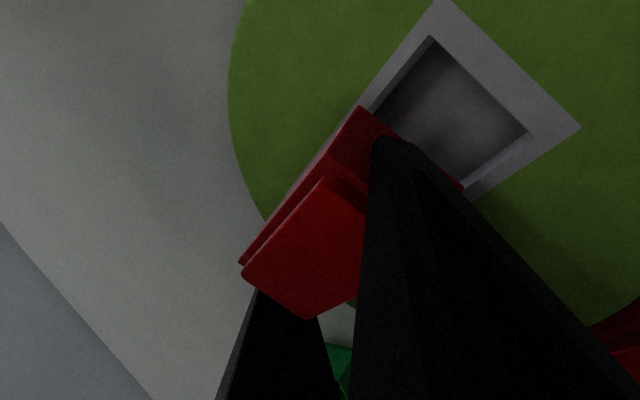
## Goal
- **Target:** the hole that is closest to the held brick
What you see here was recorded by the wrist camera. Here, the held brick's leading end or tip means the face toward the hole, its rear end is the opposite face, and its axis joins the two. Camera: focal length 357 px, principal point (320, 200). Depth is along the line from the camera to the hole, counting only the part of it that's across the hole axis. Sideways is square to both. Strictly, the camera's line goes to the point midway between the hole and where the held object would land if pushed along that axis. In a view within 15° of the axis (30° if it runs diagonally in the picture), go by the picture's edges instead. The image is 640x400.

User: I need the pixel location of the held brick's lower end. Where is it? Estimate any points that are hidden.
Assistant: (344, 207)
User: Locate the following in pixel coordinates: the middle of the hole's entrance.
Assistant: (390, 170)
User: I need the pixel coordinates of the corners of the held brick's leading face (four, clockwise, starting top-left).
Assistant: (358, 103), (465, 186), (335, 270), (265, 221)
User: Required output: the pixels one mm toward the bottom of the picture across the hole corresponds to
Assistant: 3.6
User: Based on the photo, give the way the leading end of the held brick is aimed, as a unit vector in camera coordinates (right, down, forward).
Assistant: [0.40, -0.67, 0.63]
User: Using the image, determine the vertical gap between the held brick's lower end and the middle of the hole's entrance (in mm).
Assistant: 8 mm
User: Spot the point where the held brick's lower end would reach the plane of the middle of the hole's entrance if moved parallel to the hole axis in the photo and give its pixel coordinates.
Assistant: (356, 196)
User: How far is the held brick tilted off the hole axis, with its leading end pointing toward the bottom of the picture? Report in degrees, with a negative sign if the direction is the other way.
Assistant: -14
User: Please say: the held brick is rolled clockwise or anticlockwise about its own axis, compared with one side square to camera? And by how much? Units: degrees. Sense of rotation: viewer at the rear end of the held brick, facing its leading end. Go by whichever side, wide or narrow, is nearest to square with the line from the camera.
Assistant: clockwise, 13 deg
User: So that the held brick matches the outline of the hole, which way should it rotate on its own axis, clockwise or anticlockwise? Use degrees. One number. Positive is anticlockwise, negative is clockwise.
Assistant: 1
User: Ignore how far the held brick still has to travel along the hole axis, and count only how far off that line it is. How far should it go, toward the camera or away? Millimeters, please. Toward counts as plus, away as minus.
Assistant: +15 mm
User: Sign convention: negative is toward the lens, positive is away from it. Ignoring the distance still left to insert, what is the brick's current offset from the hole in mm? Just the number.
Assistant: 15
